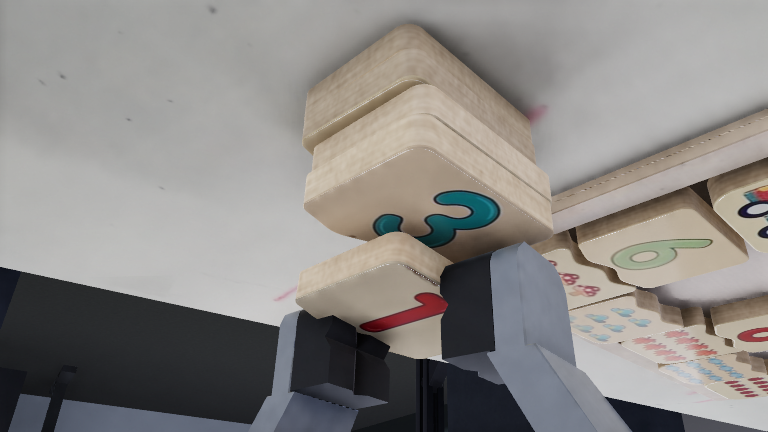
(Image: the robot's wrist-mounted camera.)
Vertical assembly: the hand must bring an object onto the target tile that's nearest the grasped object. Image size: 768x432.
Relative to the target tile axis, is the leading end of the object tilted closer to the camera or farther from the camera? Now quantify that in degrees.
4° farther

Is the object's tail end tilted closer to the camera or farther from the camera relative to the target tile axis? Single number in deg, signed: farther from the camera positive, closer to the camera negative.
-4

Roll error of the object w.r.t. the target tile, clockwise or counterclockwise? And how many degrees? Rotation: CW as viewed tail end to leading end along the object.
1° clockwise

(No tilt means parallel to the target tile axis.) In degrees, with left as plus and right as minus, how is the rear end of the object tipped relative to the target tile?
+2°

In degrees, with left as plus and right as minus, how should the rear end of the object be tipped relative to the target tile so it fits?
-2°

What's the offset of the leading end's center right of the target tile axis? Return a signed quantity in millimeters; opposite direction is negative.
-3.8

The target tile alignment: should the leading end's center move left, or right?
Right

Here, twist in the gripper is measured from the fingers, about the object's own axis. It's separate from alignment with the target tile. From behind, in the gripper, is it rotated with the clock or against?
against

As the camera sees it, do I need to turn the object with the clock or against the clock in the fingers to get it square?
with

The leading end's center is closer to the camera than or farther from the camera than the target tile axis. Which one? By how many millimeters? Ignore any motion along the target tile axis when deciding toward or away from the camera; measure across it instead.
20.0 mm farther

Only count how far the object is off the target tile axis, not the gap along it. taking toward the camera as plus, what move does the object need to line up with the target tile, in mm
+20.0 mm
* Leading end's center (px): [406, 291]
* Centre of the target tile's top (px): [428, 224]
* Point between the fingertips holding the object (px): [412, 285]
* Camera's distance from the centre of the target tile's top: 9.9 cm
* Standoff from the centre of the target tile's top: 3.6 mm
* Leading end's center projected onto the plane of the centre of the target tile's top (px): [406, 274]
